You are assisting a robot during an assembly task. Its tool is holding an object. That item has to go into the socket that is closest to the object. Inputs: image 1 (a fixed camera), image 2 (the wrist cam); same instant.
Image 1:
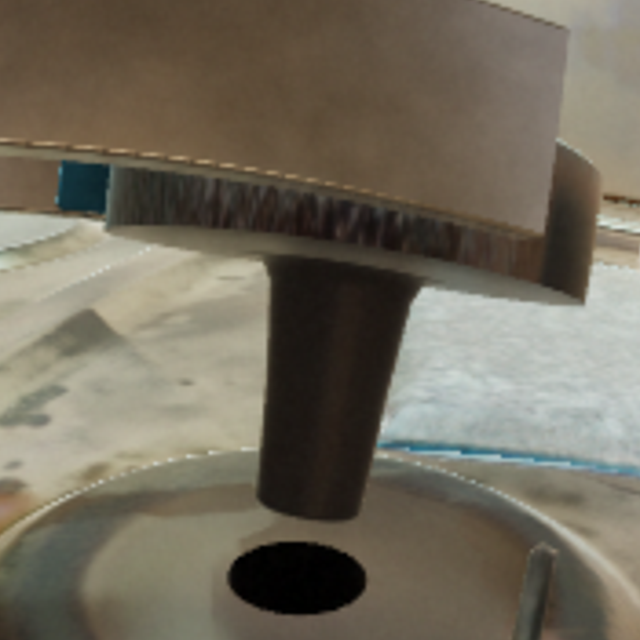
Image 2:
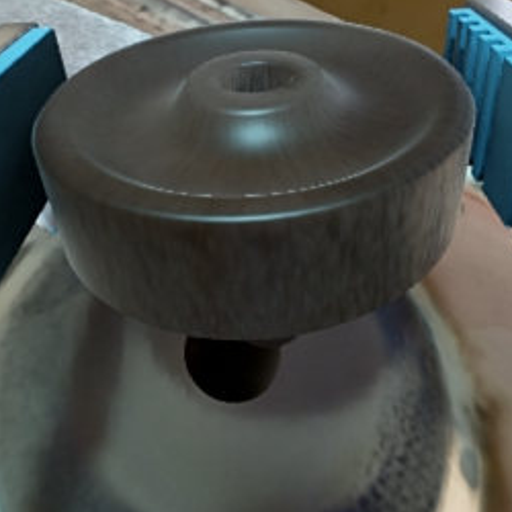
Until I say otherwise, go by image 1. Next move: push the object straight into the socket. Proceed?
No. Tilt the object's back end 8° left and 16° toward the camera, pivoting on its lower end. Shift the object 5 mm away from the camera. Then push it straight in.
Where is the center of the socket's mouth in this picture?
(297, 576)
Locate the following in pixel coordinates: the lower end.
(307, 510)
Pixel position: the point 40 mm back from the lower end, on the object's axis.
(347, 226)
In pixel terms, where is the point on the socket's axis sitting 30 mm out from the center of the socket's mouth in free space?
(298, 392)
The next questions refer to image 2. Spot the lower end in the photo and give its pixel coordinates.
(271, 318)
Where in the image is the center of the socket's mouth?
(233, 350)
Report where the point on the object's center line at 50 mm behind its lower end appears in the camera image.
(254, 97)
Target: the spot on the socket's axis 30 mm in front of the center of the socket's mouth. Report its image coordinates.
(259, 273)
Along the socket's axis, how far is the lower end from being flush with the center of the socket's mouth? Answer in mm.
14 mm
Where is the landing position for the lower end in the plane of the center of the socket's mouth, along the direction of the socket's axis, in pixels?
(258, 351)
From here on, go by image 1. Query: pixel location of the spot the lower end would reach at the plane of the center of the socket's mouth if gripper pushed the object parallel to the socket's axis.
(305, 595)
